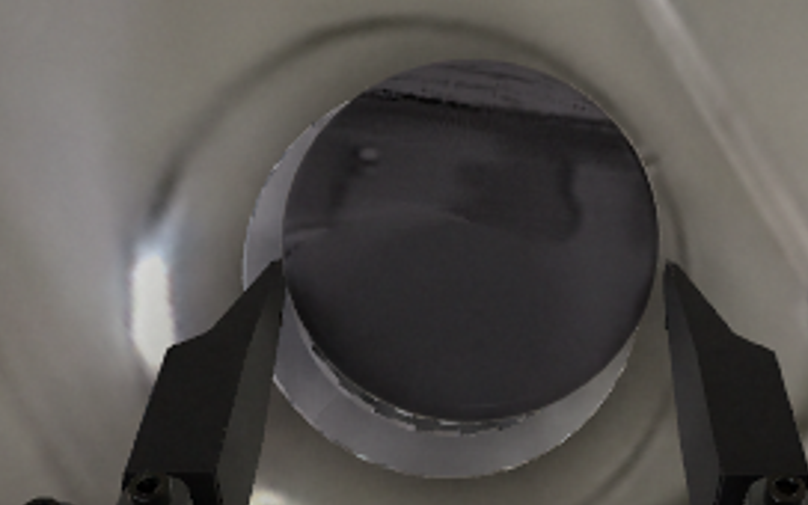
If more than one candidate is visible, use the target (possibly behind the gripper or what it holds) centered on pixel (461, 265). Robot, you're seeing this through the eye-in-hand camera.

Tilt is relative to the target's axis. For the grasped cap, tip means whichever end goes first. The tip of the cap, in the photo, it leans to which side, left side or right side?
right
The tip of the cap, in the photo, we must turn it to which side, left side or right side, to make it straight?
left
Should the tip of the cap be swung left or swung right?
It should be swung left.
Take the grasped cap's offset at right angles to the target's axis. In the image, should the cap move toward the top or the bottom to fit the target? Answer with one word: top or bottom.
bottom
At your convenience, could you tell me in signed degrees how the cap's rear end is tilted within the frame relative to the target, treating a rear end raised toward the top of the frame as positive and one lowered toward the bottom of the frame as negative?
+9°
